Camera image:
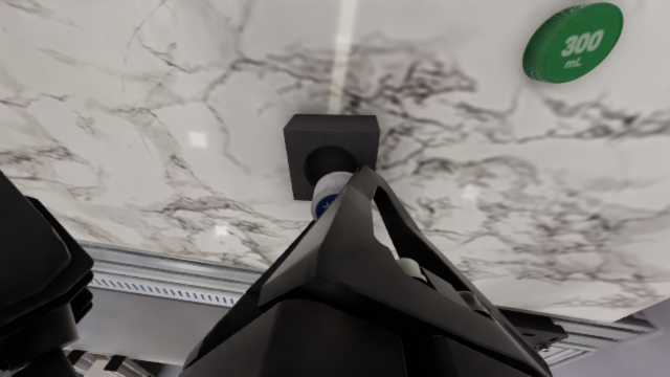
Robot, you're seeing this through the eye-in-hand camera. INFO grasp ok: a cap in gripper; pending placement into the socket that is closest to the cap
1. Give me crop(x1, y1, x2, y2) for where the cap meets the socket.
crop(290, 120, 410, 240)
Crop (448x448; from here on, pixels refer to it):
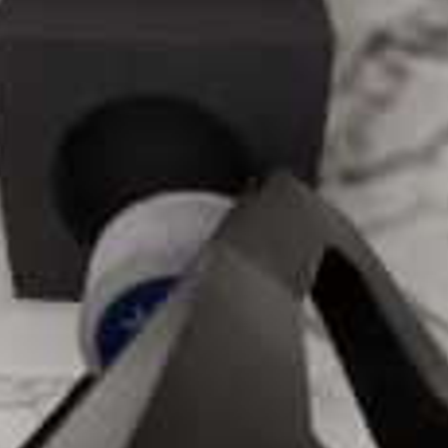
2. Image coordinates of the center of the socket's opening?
(151, 190)
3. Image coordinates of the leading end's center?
(192, 279)
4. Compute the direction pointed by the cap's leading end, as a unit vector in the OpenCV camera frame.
[0.08, -0.58, 0.81]
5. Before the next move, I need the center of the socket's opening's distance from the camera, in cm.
11.8 cm
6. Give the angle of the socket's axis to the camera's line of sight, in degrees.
31 degrees
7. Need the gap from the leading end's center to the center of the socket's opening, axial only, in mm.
11 mm
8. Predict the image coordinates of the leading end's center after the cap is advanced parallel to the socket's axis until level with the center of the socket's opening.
(195, 236)
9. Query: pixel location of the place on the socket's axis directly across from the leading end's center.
(144, 230)
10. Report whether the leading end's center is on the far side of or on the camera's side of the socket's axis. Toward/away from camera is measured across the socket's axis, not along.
Far side
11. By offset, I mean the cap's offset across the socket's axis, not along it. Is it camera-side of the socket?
No.
